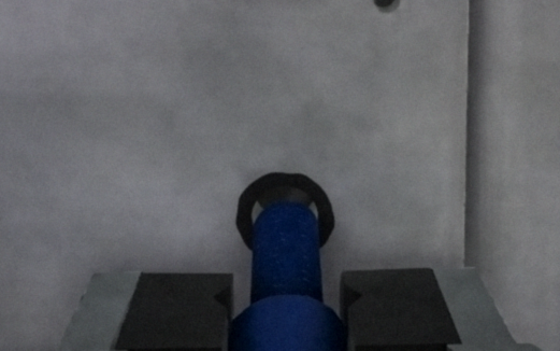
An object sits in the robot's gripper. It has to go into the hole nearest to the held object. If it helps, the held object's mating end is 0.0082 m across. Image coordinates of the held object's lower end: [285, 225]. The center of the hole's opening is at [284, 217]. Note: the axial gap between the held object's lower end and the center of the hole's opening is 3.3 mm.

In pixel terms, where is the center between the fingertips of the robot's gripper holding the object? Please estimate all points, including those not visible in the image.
[286, 324]
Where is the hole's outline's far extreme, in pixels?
[284, 249]
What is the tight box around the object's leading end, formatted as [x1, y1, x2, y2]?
[253, 198, 317, 251]
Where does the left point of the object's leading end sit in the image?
[253, 225]
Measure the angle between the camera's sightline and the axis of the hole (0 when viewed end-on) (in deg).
24°
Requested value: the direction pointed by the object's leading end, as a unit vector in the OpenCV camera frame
[-0.04, -0.36, 0.93]
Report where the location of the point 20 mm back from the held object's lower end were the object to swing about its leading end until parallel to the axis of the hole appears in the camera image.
[284, 309]
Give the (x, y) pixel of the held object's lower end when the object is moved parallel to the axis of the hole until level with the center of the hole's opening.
[285, 214]
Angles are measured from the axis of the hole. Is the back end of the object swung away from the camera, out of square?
Yes
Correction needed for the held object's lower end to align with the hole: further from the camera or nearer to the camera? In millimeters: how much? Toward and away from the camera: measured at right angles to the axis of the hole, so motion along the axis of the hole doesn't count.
0 mm
